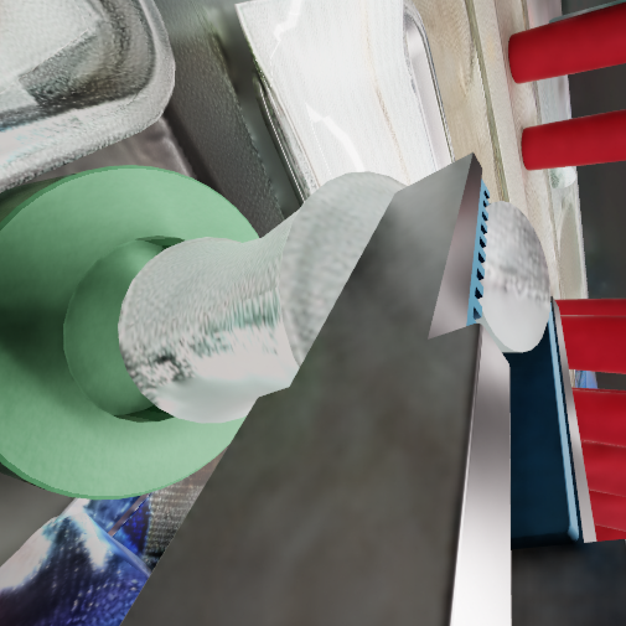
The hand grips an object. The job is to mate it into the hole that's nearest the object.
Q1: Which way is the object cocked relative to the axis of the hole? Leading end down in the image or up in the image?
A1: Down
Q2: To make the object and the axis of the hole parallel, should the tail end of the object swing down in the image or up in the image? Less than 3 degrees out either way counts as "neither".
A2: Down
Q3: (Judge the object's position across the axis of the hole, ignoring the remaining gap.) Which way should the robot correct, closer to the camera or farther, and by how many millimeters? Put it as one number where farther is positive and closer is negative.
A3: -1.2 mm
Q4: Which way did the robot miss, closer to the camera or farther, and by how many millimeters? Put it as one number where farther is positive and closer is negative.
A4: +1.2 mm
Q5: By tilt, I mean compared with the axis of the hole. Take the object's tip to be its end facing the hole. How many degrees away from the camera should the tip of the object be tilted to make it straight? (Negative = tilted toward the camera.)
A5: -15°
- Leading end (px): [224, 327]
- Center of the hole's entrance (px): [168, 327]
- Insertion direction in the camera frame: [-0.89, 0.01, 0.46]
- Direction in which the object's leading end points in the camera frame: [-0.74, 0.15, 0.65]
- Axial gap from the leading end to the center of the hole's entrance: 27.2 mm
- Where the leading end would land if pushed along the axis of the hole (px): [171, 325]
